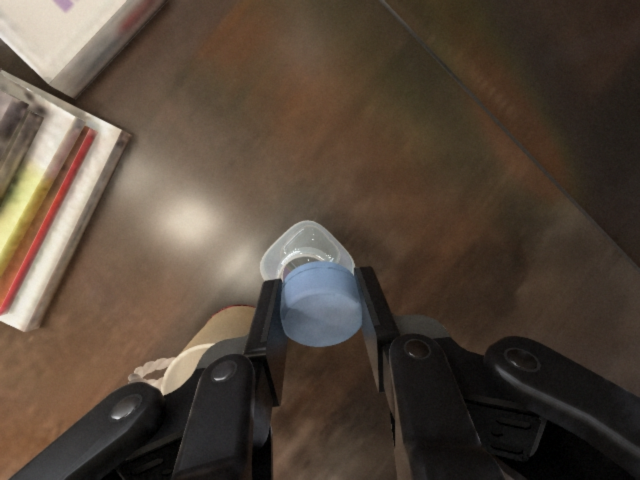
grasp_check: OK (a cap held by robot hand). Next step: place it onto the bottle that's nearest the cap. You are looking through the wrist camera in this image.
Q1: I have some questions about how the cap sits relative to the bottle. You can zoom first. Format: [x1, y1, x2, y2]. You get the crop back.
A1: [250, 210, 380, 340]
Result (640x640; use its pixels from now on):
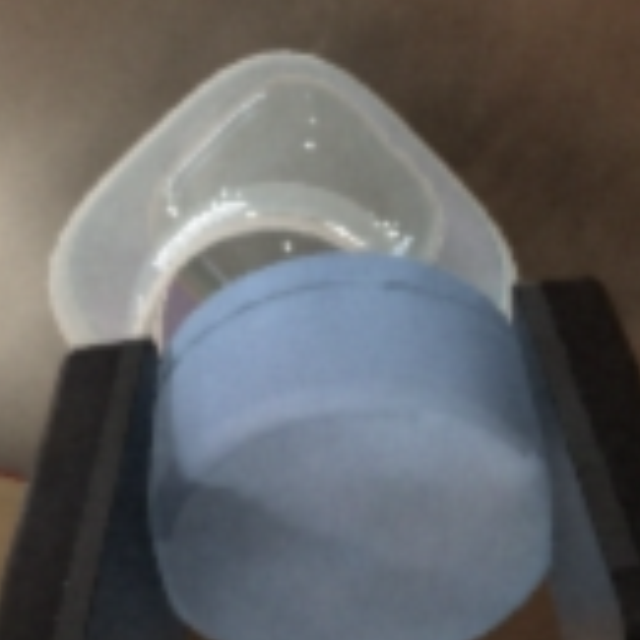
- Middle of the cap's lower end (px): (342, 397)
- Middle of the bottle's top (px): (272, 363)
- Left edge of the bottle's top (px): (129, 364)
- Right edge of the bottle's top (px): (415, 362)
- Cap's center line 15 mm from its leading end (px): (356, 545)
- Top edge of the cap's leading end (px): (350, 247)
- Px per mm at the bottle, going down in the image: 10.6
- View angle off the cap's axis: 44.3°
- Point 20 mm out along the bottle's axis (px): (263, 416)
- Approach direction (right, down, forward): [-0.02, -0.04, 1.00]
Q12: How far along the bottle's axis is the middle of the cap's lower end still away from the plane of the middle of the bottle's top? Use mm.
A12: Can't tell exactly when looking along the axis: roughly 4 to 17 mm. A side view would help.
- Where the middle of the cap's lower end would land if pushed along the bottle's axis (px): (339, 359)
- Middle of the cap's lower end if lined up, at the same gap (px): (266, 401)
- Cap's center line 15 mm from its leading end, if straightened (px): (347, 447)
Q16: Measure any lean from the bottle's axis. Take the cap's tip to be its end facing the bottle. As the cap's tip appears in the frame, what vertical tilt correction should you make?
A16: Tip tilted down
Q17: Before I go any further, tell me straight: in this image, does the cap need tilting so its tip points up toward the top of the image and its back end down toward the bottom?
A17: No
